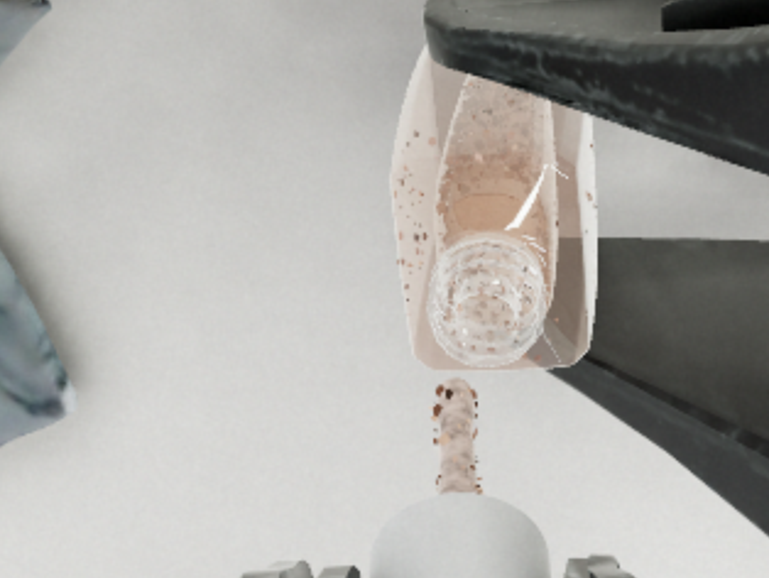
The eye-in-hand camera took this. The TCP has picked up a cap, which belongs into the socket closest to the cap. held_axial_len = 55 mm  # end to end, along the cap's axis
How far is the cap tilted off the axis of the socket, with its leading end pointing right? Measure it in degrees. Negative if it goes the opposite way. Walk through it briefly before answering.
Leading end at (454, 391)
20 mm back along its center line: (457, 527)
If it were straight, that would be at (429, 517)
The difference has a component of 29.5 px right
At about 11.94 px/mm, that's 29.5 / 11.94 = 2.5 mm
Its rear end leans asin(2.5 / 20) = 7° that way, so its leading end points left
Final answer: -7
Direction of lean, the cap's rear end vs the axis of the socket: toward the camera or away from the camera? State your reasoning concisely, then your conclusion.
Leading end at (454, 391)
20 mm back along its center line: (457, 527)
If it were straight, that would be at (429, 517)
The difference has a component of 5.4 px away from the camera
At about 9.6 px/mm, that's 5.4 / 9.6 = 0.6 mm
Its rear end leans asin(0.6 / 20) = 2° that way, so its leading end points toward the camera
Final answer: away
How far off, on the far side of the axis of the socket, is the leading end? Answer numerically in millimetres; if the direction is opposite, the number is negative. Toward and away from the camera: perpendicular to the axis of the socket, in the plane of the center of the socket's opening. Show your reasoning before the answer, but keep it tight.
Leading end at (454, 391), socket at (483, 323)
Gap along the axis ≈ 13.8 mm
Pushed straight in, it lands at (468, 318)
Its miss has a component of 2.2 px toward the camera
Scale that way ≈ 8.77 px/mm
Offset = 2.2 / 8.77 = 0.3 mm
Final answer: -0.3
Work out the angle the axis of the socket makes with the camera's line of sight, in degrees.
30
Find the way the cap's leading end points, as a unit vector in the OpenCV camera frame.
[-0.05, -0.60, 0.80]
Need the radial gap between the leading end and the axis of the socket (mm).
1.6
